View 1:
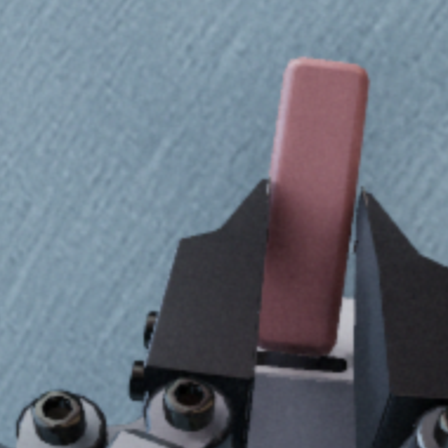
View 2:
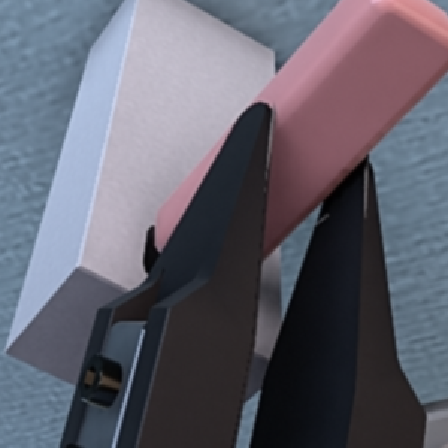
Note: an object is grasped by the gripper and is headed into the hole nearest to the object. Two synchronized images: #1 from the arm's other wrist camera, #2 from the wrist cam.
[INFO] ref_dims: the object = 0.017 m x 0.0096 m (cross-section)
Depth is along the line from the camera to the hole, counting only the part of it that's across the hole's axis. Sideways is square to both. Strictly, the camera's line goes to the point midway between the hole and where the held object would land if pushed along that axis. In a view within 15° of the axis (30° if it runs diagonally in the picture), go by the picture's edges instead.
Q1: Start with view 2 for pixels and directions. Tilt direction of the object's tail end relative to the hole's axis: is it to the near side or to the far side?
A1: far side
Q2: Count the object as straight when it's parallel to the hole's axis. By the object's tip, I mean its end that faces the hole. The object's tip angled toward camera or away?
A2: toward
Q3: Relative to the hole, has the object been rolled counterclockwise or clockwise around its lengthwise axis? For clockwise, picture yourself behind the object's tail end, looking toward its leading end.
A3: counterclockwise
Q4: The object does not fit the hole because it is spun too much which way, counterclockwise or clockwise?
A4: counterclockwise
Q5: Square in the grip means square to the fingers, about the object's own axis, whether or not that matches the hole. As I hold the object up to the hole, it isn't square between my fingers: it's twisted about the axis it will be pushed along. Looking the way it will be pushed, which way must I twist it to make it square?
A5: Counterclockwise
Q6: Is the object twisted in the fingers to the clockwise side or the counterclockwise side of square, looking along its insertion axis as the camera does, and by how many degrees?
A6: the clockwise side, 5 degrees
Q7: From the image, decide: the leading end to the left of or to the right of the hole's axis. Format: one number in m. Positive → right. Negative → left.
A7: -0.002
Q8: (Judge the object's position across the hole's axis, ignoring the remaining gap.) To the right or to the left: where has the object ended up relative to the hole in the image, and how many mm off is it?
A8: To the left, 2 mm
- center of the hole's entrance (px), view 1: (298, 361)
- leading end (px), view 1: (290, 351)
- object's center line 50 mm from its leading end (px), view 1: (324, 100)
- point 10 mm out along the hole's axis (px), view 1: (302, 311)
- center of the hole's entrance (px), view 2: (193, 270)
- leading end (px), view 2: (189, 257)
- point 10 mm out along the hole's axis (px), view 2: (226, 236)
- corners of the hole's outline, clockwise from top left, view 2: (148, 220), (240, 268), (239, 323), (141, 273)
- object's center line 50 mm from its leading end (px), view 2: (388, 40)
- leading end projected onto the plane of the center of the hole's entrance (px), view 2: (184, 262)
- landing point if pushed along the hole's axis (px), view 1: (289, 359)
